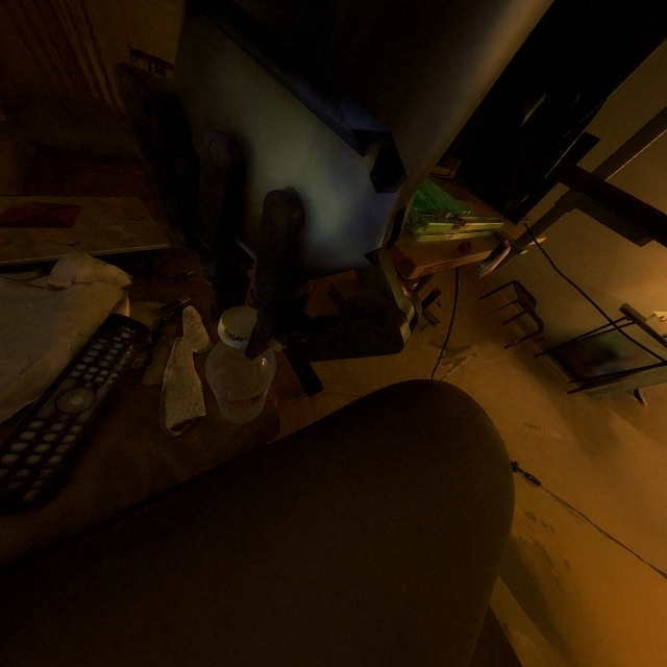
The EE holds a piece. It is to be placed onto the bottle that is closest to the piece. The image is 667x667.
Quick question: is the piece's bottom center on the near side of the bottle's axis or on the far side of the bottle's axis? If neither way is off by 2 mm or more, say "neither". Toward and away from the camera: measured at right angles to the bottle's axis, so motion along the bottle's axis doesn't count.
near side
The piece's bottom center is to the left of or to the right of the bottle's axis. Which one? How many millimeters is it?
left, 0.4 mm
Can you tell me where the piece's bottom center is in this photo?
[242, 330]
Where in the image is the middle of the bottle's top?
[242, 342]
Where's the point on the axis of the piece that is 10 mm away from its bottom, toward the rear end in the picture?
[245, 322]
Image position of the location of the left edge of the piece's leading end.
[217, 328]
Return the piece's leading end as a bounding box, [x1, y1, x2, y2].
[217, 313, 263, 349]
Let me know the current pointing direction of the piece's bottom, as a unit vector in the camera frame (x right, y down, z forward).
[-0.51, 0.54, 0.67]
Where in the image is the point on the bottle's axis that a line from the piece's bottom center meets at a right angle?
[242, 317]
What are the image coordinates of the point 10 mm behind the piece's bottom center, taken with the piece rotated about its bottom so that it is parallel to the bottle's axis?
[242, 322]
